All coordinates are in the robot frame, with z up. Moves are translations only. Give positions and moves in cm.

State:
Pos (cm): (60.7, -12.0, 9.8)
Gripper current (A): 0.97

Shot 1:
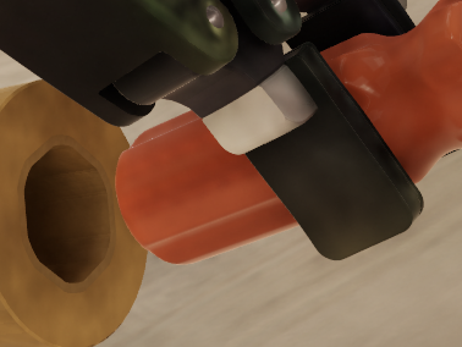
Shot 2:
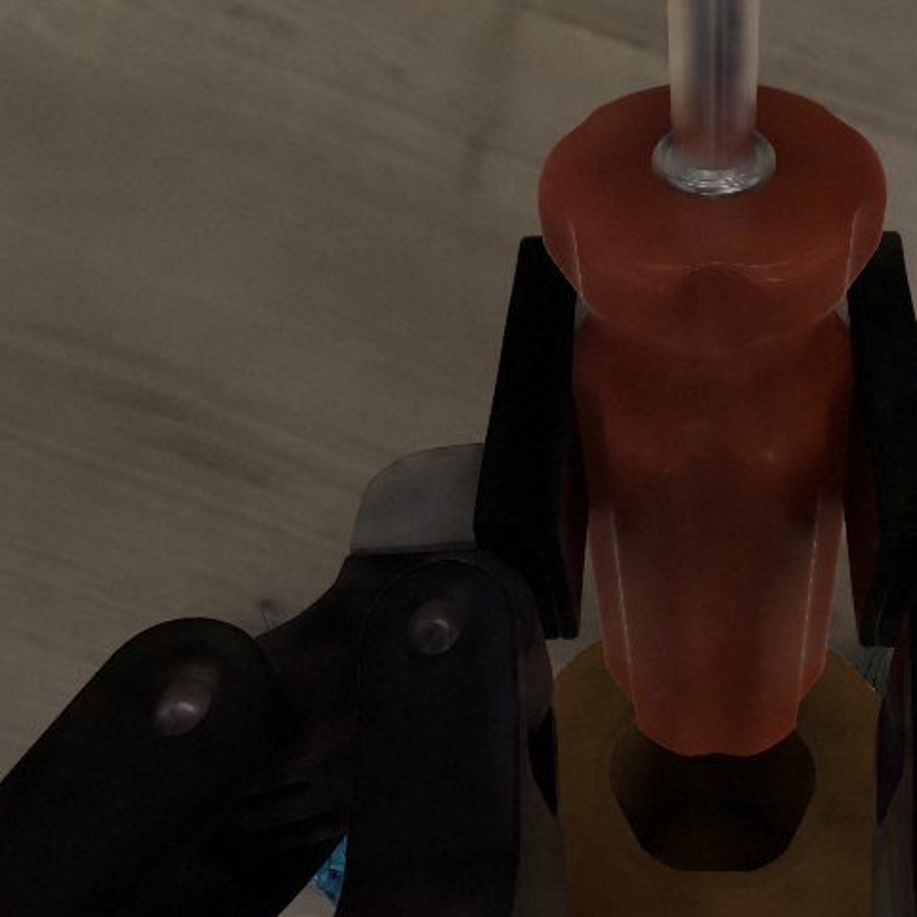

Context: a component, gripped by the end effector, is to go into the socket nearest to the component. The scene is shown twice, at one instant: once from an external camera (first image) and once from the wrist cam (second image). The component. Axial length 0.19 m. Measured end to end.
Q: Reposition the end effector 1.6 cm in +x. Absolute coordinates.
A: (62.3, -12.0, 9.8)
